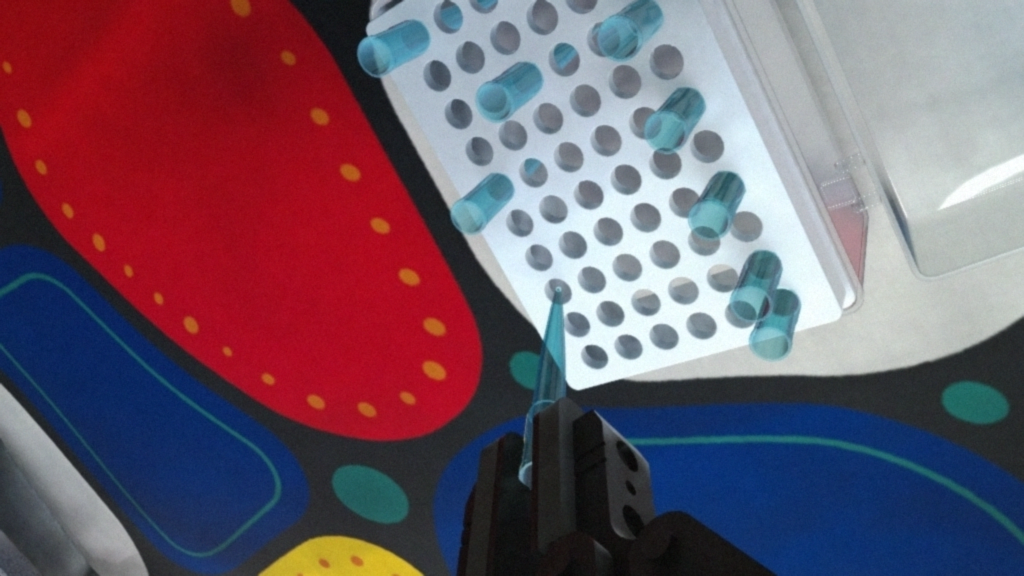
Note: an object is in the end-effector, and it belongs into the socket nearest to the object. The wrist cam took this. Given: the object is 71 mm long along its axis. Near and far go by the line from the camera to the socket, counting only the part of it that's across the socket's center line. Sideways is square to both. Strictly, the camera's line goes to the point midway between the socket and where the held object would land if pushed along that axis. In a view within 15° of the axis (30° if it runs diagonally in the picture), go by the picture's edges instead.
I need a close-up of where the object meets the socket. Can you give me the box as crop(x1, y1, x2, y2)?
crop(490, 230, 610, 350)
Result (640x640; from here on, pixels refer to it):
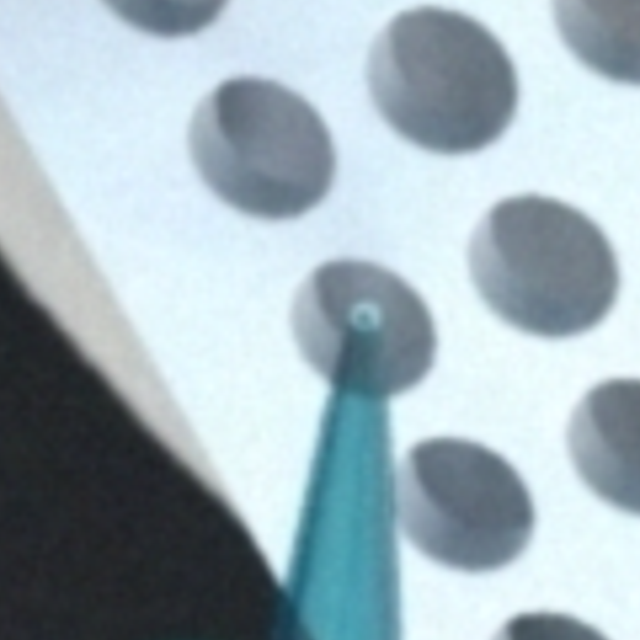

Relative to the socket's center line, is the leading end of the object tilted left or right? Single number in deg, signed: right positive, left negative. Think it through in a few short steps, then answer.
Leading end at (365, 317)
20 mm back along its center line: (345, 542)
If it were straight, that would be at (217, 523)
The difference has a component of 115.3 px right
At about 22.05 px/mm, that's 115.3 / 22.05 = 5.2 mm
Its rear end leans asin(5.2 / 20) = 15° that way, so its leading end points left
Answer: -15

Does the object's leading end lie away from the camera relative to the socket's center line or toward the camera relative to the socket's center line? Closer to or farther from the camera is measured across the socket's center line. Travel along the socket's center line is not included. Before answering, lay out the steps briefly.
Leading end at (365, 317), socket at (360, 328)
Gap along the axis ≈ 1.3 mm
Pushed straight in, it lands at (373, 304)
Its miss has a component of 26.9 px toward the camera
Scale that way ≈ 16.6 px/mm
Offset = 26.9 / 16.6 = 1.6 mm
Answer: toward
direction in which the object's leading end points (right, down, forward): [0.09, -0.51, 0.86]
